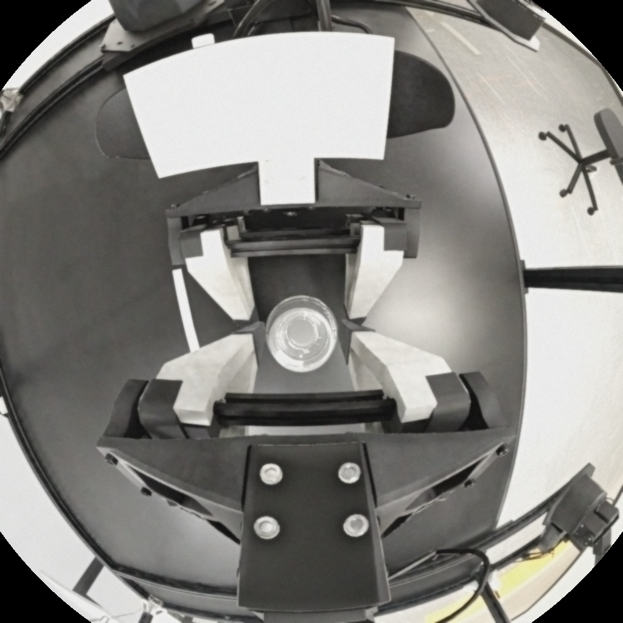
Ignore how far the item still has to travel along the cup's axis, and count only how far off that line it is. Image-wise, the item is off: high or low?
High
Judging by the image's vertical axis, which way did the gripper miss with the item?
Up
